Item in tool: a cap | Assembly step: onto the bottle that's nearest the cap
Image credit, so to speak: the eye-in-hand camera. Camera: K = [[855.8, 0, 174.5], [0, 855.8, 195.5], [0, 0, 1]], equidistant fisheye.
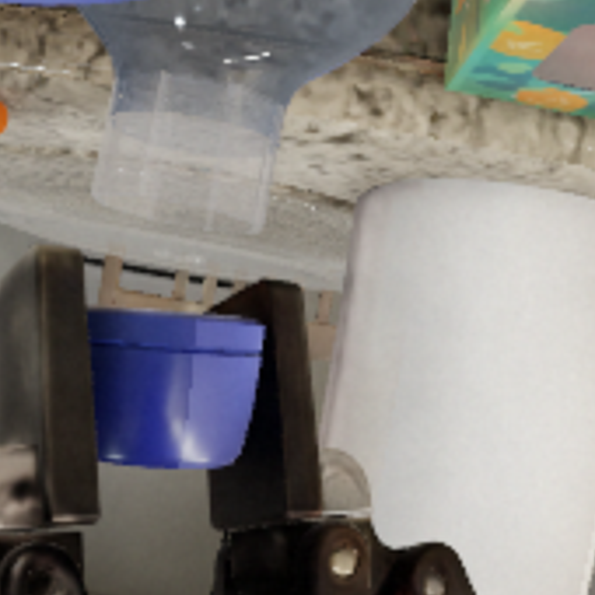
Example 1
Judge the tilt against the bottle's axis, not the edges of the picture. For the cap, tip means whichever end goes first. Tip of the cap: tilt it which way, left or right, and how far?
7° to the right
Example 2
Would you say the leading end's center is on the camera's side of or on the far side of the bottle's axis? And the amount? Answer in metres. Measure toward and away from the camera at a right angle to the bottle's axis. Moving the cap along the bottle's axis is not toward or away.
Unclear from this view: somewhere between 0.0020 m to the camera's side and 0.0140 m to the far side. A closer look or another angle would help.
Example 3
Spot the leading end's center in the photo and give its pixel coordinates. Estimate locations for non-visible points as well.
x=159, y=313
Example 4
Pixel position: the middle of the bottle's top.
x=177, y=214
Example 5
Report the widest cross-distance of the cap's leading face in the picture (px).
210
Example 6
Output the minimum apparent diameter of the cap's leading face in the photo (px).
7
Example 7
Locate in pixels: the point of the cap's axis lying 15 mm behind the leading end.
x=152, y=412
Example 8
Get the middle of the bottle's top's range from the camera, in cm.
12.2 cm
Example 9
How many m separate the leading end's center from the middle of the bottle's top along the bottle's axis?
0.0142 m
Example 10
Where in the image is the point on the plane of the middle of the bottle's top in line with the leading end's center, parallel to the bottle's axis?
x=177, y=221
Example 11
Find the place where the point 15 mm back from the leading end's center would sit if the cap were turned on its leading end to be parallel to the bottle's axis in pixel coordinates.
x=140, y=410
